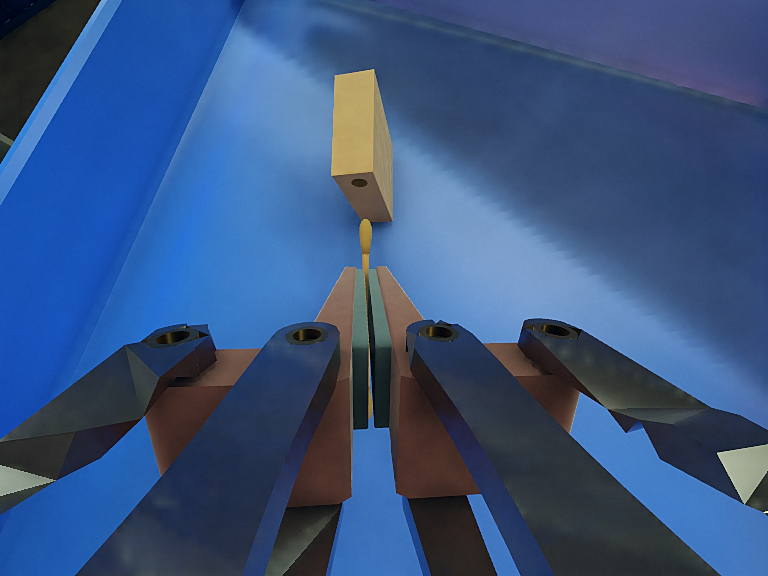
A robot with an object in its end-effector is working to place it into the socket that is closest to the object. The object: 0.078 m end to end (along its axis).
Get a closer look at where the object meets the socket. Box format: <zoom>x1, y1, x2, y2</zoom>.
<zoom>270, 160, 410, 300</zoom>
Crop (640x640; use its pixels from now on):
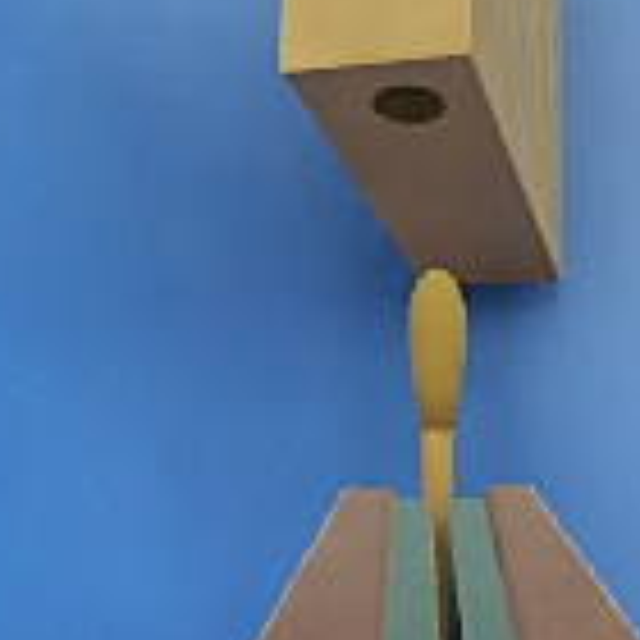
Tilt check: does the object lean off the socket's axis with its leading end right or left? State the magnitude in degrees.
1° left
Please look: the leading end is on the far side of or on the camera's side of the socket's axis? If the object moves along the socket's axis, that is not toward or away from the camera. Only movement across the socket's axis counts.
Far side
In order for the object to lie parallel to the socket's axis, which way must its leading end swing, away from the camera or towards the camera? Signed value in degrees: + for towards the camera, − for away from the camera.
-11
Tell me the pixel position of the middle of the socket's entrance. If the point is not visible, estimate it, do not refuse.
(409, 104)
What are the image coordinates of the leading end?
(436, 271)
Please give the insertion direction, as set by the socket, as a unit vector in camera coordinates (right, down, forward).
[0.00, -0.99, 0.16]
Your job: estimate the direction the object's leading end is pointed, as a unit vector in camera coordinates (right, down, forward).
[0.00, -1.00, -0.03]
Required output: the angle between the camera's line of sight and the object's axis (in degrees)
79
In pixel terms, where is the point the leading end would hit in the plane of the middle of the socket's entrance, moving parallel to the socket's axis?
(439, 130)
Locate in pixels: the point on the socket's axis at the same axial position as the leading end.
(406, 250)
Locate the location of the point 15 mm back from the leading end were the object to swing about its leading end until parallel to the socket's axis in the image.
(434, 445)
